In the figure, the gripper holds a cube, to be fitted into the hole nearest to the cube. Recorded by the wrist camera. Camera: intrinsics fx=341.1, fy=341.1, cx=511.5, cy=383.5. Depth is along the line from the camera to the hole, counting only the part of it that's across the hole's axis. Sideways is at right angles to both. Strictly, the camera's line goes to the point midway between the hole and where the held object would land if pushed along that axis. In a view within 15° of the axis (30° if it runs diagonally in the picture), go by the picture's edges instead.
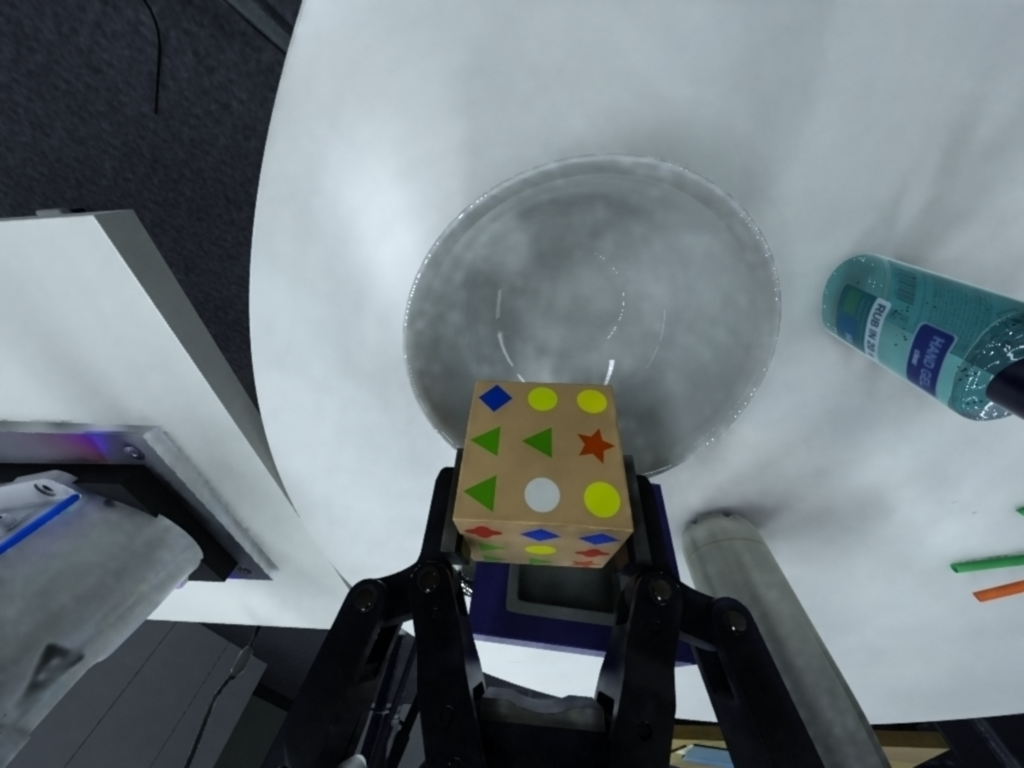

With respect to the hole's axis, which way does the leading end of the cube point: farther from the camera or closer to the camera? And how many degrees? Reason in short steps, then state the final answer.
Leading end at [538, 500]
50 mm back along its center line: [540, 448]
If it were straight, that would be at [560, 441]
The difference has a component of 14.6 px closer to the camera
At about 2.38 px/mm, that's 14.6 / 2.38 = 6.1 mm
Its back end leans asin(6.1 / 50) = 7° that way, so its leading end points farther from the camera
So: farther, 7 degrees
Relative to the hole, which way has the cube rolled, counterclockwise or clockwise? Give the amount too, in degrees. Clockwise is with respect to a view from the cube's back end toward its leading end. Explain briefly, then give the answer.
Across its leading end, its midline runs from [481, 498] to [597, 503]
Matched to the hole, that would run from [481, 496] to [597, 505]
So it's rolled about 3° counterclockwise
So: counterclockwise, 3 degrees
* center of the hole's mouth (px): [569, 550]
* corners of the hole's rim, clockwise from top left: [524, 496], [612, 509], [623, 615], [516, 600]
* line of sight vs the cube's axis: 20 degrees
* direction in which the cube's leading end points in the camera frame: [0.04, 0.63, 0.77]
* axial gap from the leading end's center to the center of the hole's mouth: 59.7 mm
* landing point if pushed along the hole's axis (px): [522, 543]
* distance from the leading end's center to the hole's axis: 28.0 mm
